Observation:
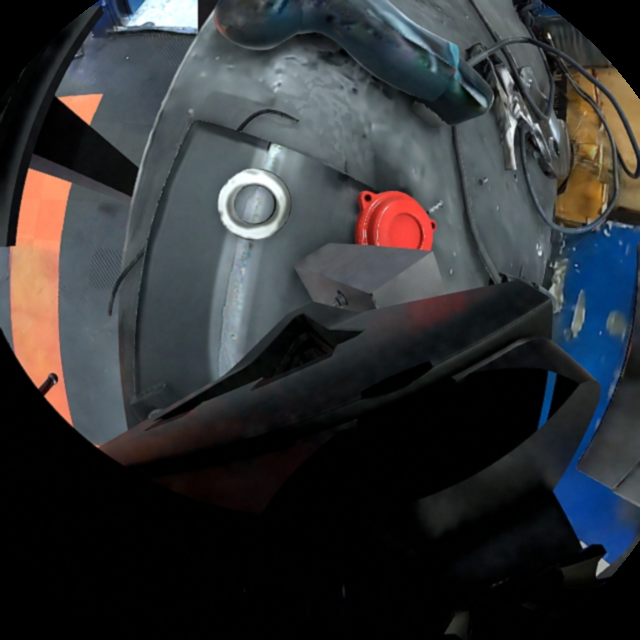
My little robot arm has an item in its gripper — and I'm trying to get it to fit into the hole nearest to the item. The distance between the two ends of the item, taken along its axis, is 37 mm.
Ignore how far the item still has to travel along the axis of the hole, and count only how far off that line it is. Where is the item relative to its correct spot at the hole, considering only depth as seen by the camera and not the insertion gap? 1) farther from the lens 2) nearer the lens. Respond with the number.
2

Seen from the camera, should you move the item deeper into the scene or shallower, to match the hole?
Deeper
